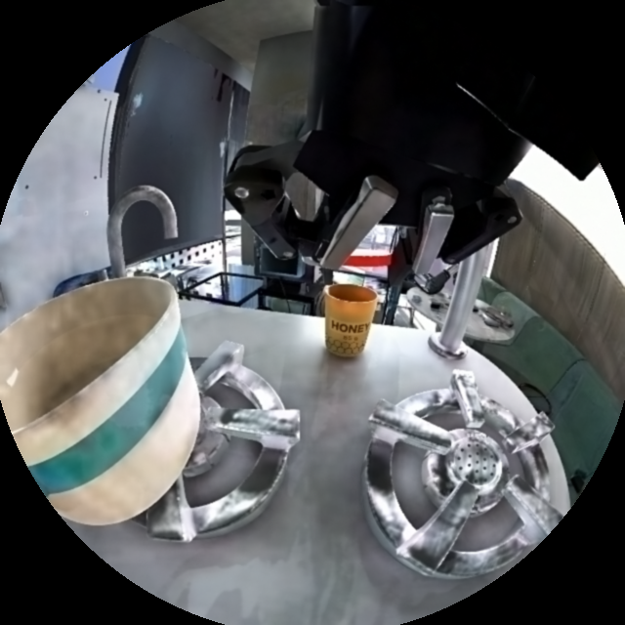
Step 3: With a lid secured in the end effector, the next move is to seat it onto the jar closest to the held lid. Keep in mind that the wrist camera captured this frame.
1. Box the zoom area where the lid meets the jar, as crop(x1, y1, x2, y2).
crop(300, 220, 420, 340)
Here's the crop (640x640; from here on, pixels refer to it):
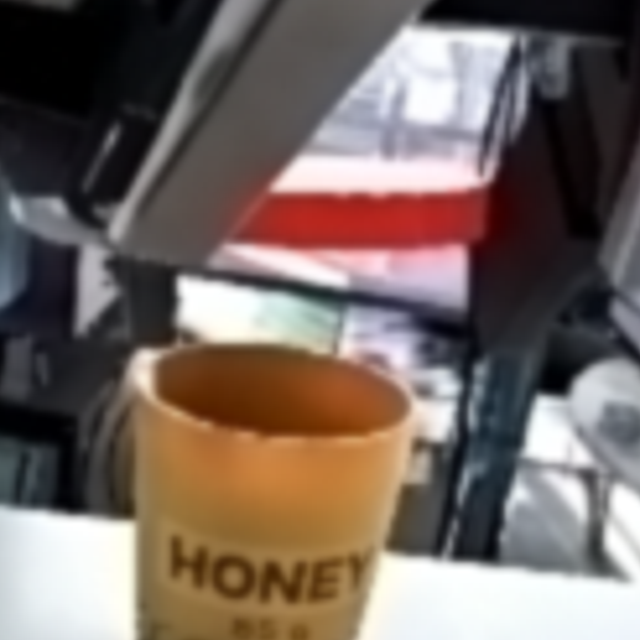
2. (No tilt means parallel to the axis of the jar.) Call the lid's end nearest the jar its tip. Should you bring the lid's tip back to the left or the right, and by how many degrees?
The left, 5.7°
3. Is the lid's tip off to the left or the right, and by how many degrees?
The right, 5.7°
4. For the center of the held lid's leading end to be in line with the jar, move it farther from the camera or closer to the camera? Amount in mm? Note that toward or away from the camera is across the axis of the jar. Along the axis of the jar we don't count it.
Can't tell exactly from this view: somewhere between 5.0 mm closer and 5.0 mm farther. I'd look again from closer, or from another side.
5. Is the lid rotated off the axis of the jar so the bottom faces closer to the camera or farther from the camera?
Closer
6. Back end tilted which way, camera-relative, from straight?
Away from the camera.
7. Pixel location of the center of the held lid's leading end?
[319, 223]
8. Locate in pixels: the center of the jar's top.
[277, 384]
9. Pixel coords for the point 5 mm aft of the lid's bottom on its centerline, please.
[319, 190]
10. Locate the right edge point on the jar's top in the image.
[421, 405]
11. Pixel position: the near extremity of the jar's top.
[268, 439]
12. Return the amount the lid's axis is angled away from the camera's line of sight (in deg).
81.5°
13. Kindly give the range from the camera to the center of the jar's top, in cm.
18.6 cm
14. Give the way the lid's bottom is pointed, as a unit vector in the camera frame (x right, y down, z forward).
[0.03, 0.93, 0.37]
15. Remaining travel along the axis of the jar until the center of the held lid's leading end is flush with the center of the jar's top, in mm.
26.2 mm
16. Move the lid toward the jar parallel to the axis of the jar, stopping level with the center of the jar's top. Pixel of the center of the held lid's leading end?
[298, 388]
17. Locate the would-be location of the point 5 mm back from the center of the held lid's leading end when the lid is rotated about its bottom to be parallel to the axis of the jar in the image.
[323, 190]
